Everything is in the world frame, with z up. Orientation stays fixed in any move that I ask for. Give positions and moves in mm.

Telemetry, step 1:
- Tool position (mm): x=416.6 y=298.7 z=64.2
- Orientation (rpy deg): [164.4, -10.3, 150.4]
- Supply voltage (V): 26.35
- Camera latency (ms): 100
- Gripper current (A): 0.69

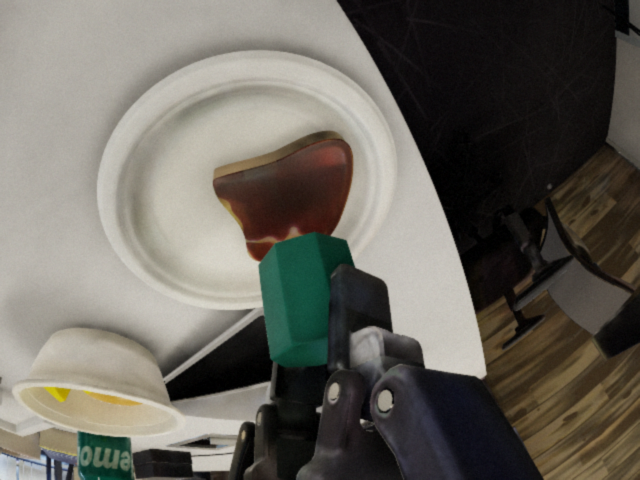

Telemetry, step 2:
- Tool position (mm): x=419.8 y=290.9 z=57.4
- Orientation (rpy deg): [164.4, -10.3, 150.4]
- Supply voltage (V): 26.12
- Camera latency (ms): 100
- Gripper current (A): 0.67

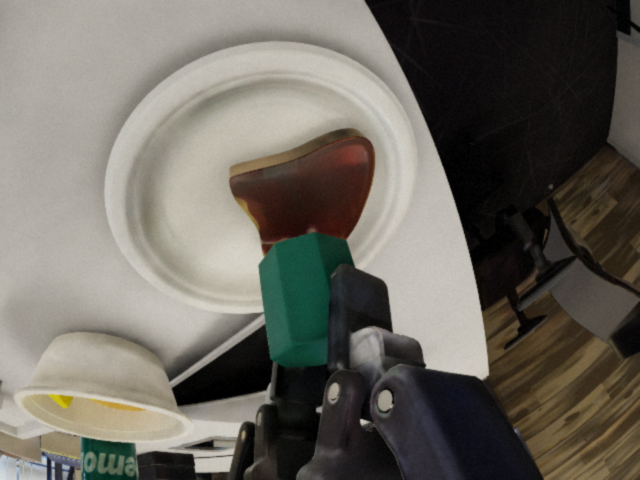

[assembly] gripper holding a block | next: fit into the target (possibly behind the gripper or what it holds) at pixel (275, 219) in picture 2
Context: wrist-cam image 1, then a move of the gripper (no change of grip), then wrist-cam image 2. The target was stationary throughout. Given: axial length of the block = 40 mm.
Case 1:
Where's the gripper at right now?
x=419.8 y=290.9 z=57.4

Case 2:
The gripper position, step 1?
x=416.6 y=298.7 z=64.2
